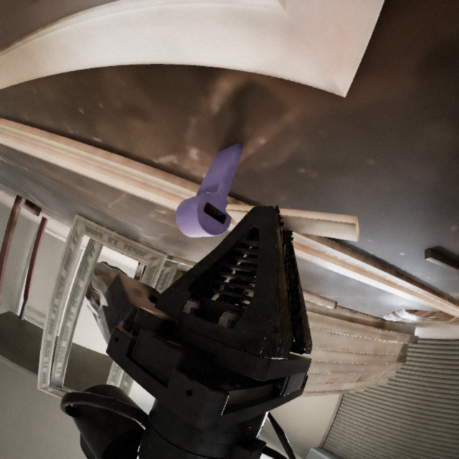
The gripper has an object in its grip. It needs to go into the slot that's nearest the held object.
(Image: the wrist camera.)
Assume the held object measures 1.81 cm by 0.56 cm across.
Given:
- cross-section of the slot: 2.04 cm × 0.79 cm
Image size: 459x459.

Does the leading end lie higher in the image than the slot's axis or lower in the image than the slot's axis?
lower
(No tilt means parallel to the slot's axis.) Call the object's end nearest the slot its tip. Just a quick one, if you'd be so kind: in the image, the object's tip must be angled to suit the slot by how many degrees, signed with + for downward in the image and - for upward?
+12°
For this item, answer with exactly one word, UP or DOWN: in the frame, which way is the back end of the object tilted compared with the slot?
DOWN
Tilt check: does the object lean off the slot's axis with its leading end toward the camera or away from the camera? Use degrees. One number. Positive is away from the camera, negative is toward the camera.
-6
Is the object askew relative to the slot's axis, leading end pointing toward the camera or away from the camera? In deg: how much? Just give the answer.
toward, 6°
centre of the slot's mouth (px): (215, 213)
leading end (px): (233, 214)
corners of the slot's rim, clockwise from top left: (207, 202), (226, 215), (223, 224), (203, 211)
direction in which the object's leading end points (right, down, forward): [-0.76, -0.13, 0.64]
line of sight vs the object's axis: 51°
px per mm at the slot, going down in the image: 1.3
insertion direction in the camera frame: [-0.67, 0.06, 0.74]
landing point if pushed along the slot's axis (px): (213, 217)
